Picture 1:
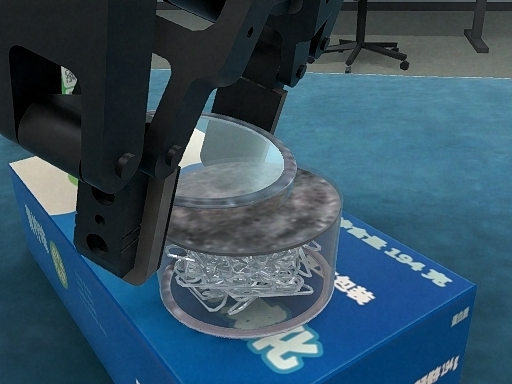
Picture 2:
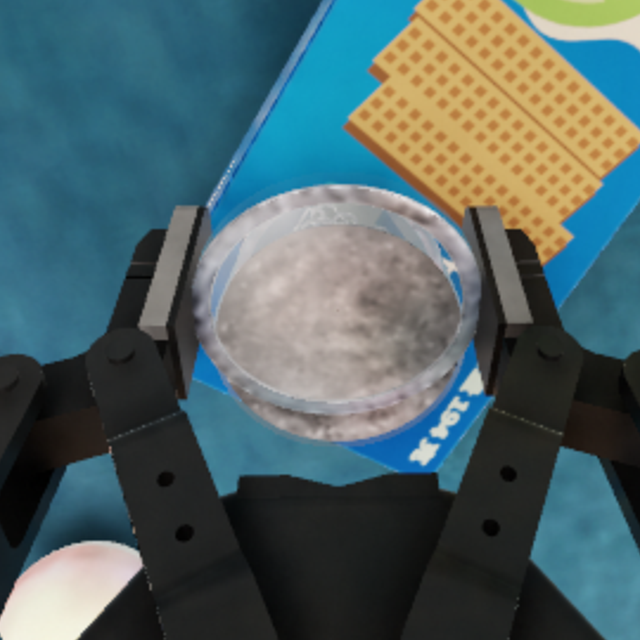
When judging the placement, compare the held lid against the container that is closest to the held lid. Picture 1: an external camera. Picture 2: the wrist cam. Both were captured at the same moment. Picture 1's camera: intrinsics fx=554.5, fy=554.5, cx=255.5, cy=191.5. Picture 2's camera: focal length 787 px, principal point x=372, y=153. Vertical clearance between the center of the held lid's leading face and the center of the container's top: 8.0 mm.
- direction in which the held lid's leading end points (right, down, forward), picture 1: [-0.15, 0.85, 0.50]
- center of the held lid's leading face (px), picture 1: x=194, y=168
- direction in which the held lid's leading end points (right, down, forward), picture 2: [-0.06, -0.48, 0.88]
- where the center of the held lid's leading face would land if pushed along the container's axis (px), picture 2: x=337, y=275
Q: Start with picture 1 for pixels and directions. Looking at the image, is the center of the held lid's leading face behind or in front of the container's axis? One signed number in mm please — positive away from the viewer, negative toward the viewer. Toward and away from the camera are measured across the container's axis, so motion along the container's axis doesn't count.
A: +8
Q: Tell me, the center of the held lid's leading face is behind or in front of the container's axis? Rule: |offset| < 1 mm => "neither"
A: behind
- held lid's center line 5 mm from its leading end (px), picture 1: x=195, y=153
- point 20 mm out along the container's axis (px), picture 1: x=241, y=137
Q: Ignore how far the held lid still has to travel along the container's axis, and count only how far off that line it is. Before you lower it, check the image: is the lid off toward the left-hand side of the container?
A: Yes
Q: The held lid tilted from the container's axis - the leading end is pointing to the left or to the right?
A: left
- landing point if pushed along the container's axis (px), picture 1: x=195, y=191
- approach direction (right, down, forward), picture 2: [-0.04, -0.31, 0.95]
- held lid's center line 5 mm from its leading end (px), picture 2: x=338, y=307
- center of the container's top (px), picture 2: x=340, y=338
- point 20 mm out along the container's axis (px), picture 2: x=340, y=389
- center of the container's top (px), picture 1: x=244, y=200
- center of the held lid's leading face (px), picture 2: x=337, y=292
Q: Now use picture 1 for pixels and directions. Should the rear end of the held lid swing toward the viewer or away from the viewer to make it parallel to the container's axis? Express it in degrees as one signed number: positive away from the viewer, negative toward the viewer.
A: +4.3
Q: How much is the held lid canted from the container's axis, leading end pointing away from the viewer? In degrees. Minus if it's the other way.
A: +4.3
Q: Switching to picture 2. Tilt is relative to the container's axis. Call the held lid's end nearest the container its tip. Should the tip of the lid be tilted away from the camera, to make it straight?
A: Yes
